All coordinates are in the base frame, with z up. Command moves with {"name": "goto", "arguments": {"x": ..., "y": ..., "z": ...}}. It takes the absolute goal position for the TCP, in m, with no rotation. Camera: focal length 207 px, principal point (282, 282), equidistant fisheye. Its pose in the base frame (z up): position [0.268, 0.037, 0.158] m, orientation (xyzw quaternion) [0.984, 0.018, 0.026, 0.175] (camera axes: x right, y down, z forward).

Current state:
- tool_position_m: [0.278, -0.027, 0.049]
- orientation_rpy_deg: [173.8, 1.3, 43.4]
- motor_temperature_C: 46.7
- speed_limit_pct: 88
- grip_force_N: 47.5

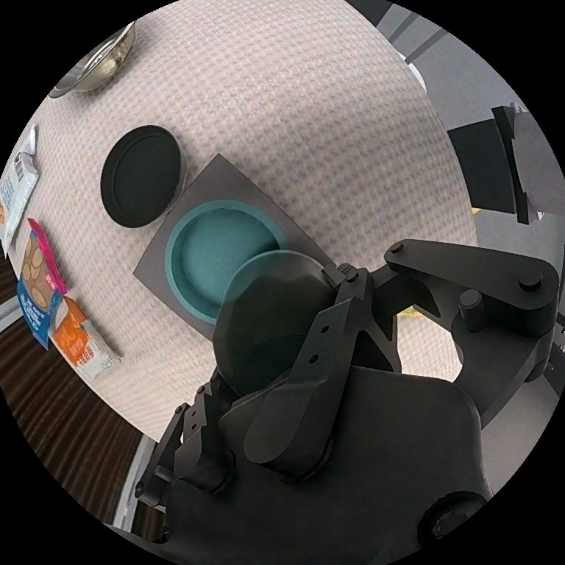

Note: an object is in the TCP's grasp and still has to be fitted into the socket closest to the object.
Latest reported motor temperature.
46.7 C
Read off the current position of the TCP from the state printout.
[0.278, -0.027, 0.049]
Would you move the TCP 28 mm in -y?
{"name": "goto", "arguments": {"x": 0.278, "y": -0.055, "z": 0.049}}
